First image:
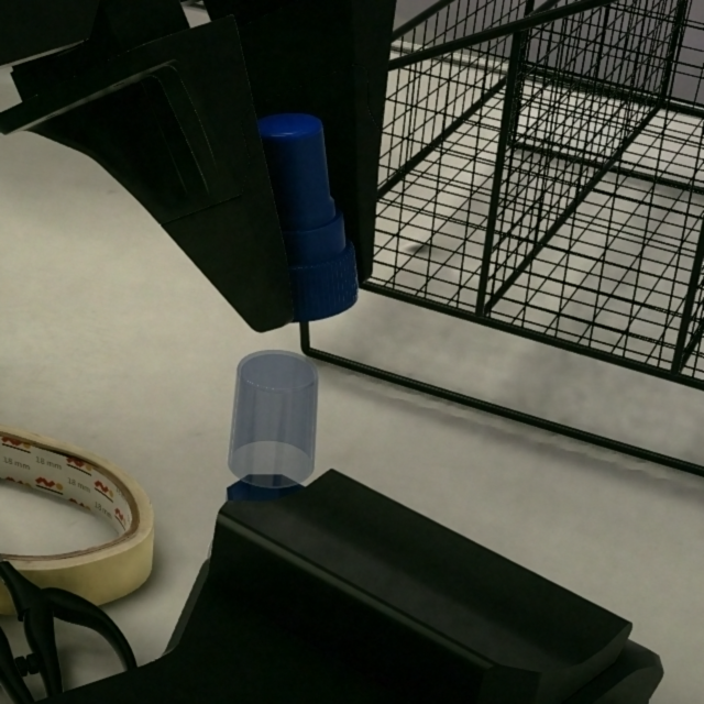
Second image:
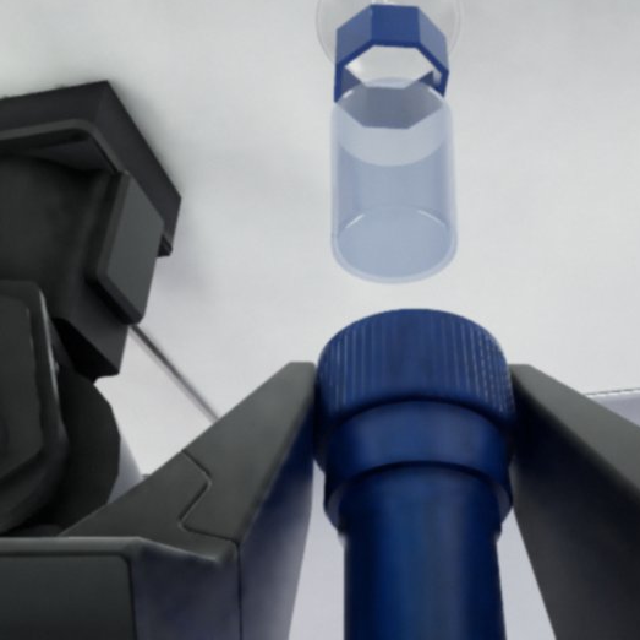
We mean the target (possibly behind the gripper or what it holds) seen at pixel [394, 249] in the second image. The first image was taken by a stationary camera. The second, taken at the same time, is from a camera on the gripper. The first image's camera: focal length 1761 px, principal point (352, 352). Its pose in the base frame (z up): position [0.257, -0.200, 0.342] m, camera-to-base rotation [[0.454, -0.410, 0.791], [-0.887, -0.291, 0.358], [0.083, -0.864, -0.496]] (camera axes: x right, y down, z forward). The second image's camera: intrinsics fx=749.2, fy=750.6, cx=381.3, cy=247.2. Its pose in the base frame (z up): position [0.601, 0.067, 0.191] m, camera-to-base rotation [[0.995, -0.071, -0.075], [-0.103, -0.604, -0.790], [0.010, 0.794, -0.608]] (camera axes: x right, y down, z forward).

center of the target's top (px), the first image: (277, 368)
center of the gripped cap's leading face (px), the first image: (301, 301)
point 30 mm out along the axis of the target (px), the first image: (285, 261)
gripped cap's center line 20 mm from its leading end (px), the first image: (294, 224)
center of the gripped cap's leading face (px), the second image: (411, 372)
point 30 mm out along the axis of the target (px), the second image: (399, 427)
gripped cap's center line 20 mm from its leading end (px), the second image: (417, 496)
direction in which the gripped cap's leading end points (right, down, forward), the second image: [-0.01, -0.67, 0.74]
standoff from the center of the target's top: 20 mm
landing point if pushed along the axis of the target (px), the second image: (407, 264)
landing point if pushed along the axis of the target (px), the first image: (295, 370)
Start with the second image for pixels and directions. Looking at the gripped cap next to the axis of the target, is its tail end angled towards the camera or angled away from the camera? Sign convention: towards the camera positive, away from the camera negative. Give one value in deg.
11
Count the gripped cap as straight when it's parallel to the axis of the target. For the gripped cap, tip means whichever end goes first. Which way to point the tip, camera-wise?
Toward the camera.
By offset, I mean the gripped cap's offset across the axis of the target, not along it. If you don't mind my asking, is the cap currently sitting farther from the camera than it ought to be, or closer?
farther
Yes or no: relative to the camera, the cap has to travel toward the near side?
Yes
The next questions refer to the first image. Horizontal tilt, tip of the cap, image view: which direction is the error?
Right
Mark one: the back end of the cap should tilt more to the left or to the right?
right
